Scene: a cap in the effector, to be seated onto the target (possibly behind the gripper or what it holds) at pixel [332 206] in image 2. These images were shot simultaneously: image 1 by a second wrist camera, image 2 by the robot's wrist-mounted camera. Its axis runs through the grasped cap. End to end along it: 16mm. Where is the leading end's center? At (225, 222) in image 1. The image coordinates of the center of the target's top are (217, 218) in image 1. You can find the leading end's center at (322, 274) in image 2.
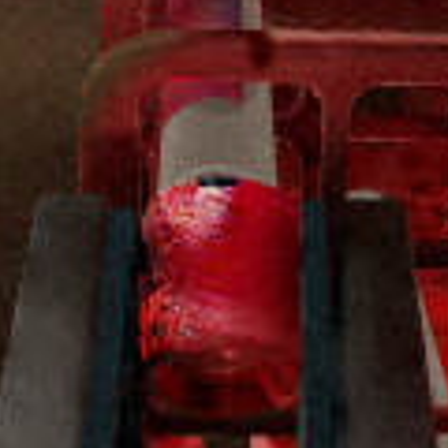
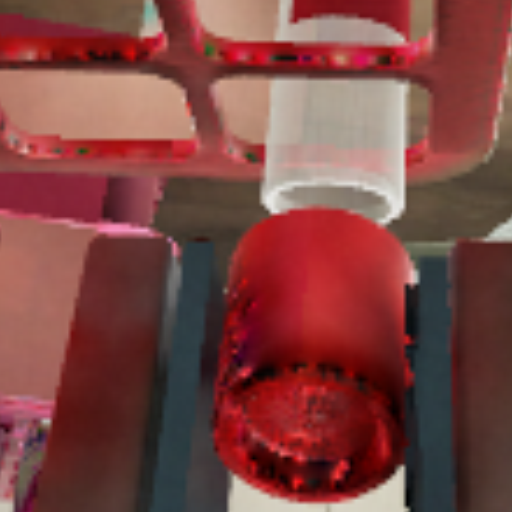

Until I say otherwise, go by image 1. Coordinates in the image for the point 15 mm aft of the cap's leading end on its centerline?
(222, 368)
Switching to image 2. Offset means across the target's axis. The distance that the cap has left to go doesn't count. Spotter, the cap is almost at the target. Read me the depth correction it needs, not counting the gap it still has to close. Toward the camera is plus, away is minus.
+2 mm
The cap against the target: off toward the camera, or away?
away
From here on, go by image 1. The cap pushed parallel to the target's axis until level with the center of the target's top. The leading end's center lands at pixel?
(225, 197)
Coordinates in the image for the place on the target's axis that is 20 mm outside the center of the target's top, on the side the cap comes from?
(216, 330)
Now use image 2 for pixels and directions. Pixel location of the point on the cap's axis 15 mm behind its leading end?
(309, 427)
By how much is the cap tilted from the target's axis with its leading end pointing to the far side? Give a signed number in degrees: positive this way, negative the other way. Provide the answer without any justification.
28
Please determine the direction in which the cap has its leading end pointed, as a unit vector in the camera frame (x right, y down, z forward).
[0.08, -0.53, 0.85]
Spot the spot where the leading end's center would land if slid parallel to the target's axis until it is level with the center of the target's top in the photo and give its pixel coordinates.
(325, 215)
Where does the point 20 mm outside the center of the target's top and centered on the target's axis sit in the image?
(318, 470)
